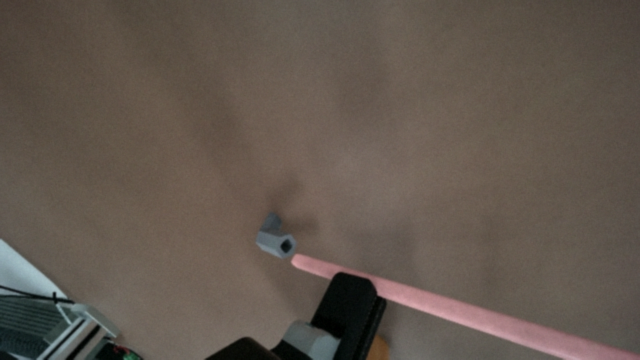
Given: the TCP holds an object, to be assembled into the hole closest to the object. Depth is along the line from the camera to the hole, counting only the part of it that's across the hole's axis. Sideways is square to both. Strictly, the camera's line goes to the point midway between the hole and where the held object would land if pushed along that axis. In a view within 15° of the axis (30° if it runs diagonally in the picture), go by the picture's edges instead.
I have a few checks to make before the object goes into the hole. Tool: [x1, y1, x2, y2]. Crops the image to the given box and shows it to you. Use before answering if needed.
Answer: [240, 200, 340, 300]
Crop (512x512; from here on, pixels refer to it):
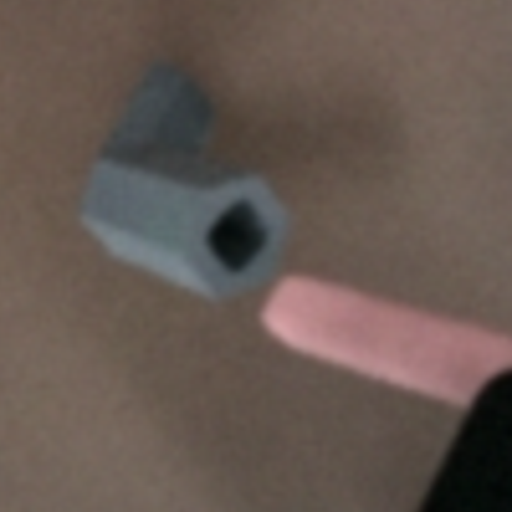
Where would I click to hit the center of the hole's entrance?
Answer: (238, 235)
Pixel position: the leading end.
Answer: (283, 307)
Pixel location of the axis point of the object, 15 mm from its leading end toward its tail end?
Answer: (364, 332)
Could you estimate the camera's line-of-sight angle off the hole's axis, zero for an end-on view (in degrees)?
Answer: 33
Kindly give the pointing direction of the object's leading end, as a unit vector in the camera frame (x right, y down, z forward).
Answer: [-0.69, 0.03, 0.72]
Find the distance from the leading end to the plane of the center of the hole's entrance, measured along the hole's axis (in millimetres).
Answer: 19
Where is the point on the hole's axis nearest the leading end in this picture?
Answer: (314, 263)
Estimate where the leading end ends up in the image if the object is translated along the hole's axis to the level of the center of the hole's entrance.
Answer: (209, 275)
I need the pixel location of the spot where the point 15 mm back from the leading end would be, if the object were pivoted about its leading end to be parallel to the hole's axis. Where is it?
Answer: (354, 337)
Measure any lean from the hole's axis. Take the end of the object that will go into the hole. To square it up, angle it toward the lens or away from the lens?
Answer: Away from the lens
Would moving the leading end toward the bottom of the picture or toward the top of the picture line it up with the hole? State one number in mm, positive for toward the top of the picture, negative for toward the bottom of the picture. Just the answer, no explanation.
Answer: 6
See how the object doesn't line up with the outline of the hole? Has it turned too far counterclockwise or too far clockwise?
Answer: counterclockwise
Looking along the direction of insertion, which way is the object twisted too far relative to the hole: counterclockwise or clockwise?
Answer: counterclockwise
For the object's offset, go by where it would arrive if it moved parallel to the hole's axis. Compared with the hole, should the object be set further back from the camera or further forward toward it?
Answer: Further back
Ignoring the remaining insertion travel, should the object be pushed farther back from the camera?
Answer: Yes.
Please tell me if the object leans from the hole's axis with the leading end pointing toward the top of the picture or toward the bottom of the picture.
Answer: Down
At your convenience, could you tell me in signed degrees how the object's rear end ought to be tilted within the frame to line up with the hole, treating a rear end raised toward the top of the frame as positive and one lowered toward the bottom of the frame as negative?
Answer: -3°
